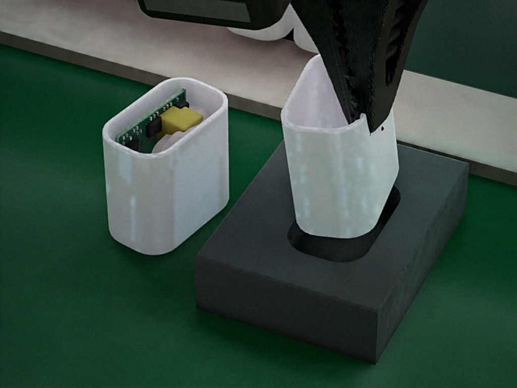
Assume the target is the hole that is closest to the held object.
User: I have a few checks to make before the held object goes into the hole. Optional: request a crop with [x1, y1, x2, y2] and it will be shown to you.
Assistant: [240, 50, 510, 320]
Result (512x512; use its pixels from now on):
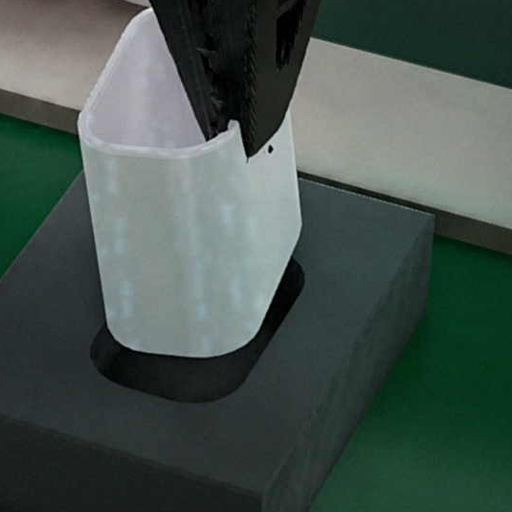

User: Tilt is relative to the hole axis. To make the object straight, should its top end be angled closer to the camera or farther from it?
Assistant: It should be angled closer to the camera.

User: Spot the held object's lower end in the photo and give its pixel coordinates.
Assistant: [206, 277]

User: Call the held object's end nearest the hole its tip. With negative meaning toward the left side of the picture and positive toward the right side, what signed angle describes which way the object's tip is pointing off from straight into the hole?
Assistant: +8°

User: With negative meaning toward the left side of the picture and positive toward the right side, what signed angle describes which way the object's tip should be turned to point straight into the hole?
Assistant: -8°

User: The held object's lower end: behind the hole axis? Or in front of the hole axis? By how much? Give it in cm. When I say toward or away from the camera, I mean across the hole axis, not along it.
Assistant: Behind, 0.6 cm

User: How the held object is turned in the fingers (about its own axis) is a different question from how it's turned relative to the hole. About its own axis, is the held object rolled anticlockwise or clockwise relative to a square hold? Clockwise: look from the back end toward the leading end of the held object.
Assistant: Anticlockwise

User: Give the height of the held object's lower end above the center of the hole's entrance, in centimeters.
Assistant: 0.4 cm

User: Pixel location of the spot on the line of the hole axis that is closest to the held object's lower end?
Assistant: [199, 298]

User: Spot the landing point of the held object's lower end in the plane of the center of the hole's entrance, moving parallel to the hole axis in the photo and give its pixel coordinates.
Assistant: [205, 293]

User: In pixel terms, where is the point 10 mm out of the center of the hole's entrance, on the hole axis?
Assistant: [200, 268]

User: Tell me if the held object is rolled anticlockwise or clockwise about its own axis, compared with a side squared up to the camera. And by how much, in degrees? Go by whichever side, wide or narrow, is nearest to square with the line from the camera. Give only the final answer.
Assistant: Clockwise, 20°

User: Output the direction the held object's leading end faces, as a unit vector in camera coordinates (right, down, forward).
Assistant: [0.13, 0.80, 0.59]

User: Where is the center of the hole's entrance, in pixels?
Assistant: [198, 314]

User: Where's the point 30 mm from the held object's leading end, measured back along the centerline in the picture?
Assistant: [187, 133]

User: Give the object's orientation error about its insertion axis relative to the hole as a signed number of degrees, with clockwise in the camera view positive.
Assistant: -7°

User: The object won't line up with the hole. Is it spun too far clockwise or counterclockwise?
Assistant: It's spun 7° too far counterclockwise.
